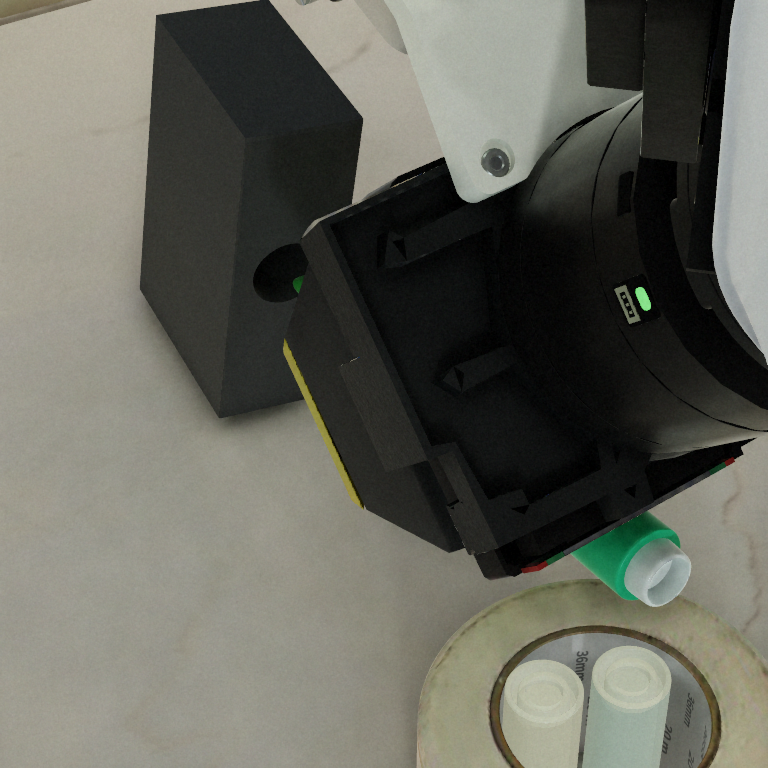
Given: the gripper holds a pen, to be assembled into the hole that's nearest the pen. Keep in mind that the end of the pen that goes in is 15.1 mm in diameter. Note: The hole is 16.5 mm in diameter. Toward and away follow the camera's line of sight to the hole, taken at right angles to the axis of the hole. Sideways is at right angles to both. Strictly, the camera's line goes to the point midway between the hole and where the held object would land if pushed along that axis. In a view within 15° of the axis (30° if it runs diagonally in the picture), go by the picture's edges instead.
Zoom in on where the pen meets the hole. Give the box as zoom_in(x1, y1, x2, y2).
zoom_in(220, 160, 380, 320)
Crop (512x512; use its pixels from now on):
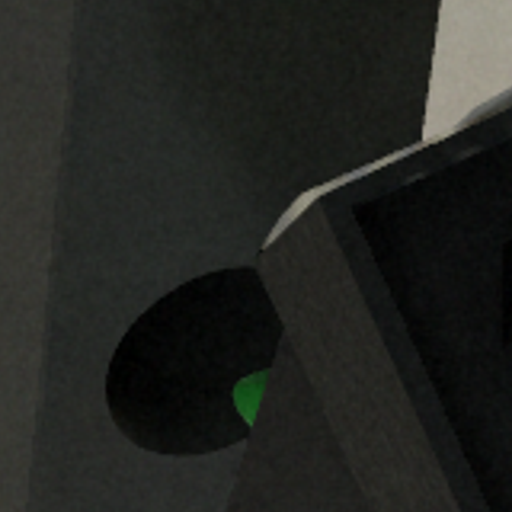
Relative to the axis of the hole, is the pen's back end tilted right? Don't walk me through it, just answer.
yes
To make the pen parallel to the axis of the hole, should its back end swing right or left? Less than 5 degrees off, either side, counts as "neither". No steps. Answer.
left
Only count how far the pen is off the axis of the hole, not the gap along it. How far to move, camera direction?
2.8 mm away from the camera.
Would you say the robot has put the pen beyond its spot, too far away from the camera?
No
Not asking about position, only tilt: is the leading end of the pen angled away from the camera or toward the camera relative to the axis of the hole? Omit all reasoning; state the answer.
away
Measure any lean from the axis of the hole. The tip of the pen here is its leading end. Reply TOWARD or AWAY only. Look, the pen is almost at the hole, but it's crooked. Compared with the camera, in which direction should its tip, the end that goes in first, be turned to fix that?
TOWARD
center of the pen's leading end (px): (255, 377)
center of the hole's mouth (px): (213, 362)
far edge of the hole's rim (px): (260, 429)
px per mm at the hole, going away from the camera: 10.0
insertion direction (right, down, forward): [-0.44, -0.62, 0.65]
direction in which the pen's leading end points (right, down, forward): [-0.57, -0.48, 0.67]
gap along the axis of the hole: 6.4 mm
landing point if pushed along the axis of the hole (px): (218, 324)
